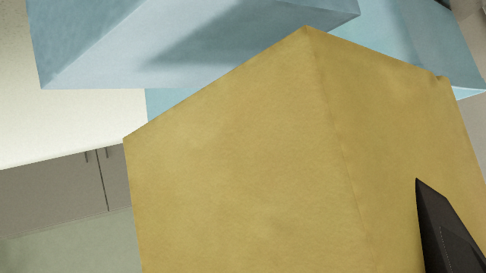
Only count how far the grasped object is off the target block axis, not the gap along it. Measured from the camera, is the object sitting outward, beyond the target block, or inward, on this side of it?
Inward
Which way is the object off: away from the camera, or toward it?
toward
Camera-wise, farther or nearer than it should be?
Nearer
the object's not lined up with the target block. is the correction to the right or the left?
to the left
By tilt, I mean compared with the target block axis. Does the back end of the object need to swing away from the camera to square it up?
Yes
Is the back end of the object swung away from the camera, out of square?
No
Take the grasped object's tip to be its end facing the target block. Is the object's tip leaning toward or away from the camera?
It's leaning away from the camera.
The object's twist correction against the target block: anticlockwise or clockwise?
The twist correction is anticlockwise.
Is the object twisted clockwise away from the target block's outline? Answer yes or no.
Yes
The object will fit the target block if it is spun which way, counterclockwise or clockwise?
counterclockwise
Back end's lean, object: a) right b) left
b
